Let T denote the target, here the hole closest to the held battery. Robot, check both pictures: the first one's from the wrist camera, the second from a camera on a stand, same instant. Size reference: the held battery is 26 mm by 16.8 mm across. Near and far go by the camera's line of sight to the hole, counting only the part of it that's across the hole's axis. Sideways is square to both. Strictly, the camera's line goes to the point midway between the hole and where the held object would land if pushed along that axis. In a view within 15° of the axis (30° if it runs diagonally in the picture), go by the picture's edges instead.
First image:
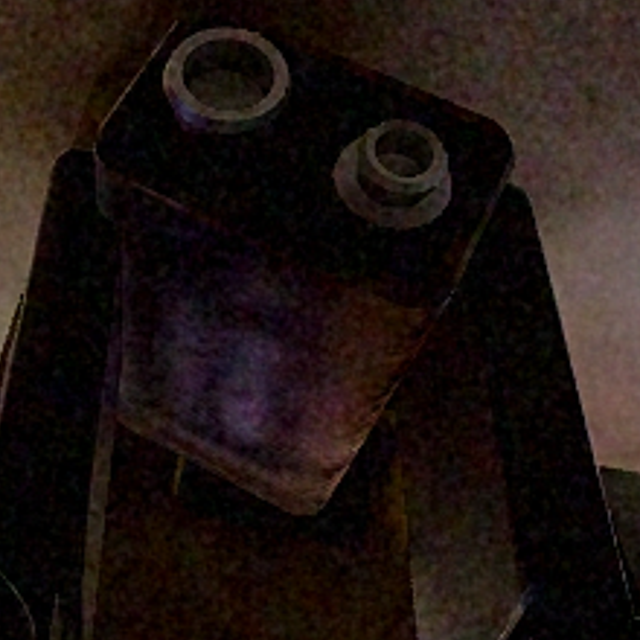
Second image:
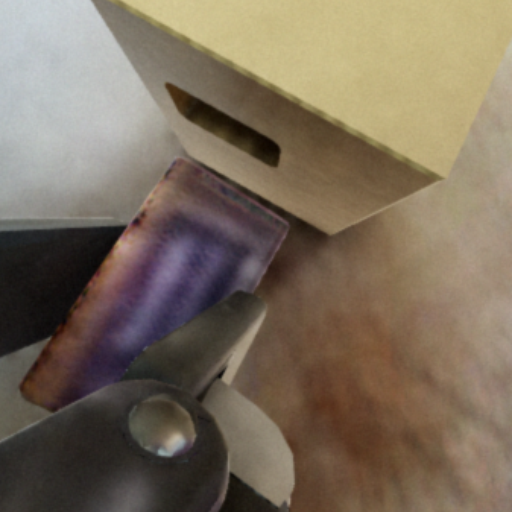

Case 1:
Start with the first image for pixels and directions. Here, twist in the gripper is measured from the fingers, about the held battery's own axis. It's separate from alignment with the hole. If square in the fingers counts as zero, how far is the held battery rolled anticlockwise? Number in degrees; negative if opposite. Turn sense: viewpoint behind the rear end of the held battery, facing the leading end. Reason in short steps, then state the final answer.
Across its leading end, its midline runs from (129, 349) to (347, 460)
Square in the fingers, that would run from (114, 392) to (357, 415)
So it's rolled about 24° clockwise
=> -24
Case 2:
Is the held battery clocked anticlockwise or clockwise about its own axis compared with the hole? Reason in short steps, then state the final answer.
Across its leading end, its midline runs from (129, 349) to (347, 460)
Matched to the hole, that would run from (117, 376) to (356, 431)
So it's rolled about 15° clockwise
=> clockwise
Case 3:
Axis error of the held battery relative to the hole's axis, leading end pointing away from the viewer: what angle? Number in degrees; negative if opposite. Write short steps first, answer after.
If it were straight, the held battery would be seen about 25° from end-on
It's seen about 24° from end-on
Its rear end leans 25 - 24 = 1° toward the viewer, so its leading end points away from the viewer
=> 1
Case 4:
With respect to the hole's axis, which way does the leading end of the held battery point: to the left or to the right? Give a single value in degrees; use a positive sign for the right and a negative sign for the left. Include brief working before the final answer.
Leading end at (235, 403)
30 mm back along its center line: (275, 256)
If it were straight, that would be at (274, 252)
The difference has a component of 2.1 px to the right
At about 12.45 px/mm, that's 2.1 / 12.45 = 0.2 mm
Its rear end leans asin(0.2 / 30) = 0° that way
=> 0
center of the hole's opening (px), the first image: (298, 460)
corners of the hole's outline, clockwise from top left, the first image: (200, 367), (424, 417), (406, 563), (167, 505)
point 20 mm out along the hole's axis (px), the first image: (331, 388)
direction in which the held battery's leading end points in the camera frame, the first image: [-0.01, 0.45, 0.89]
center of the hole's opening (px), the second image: (225, 128)
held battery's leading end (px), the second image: (231, 193)
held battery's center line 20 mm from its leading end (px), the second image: (178, 279)
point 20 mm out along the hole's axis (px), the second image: (173, 207)
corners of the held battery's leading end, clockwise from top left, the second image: (177, 151), (295, 225), (272, 225), (176, 165)
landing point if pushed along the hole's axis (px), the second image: (259, 148)
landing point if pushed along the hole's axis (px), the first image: (225, 444)
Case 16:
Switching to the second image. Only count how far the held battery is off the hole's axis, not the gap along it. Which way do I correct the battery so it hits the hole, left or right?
left
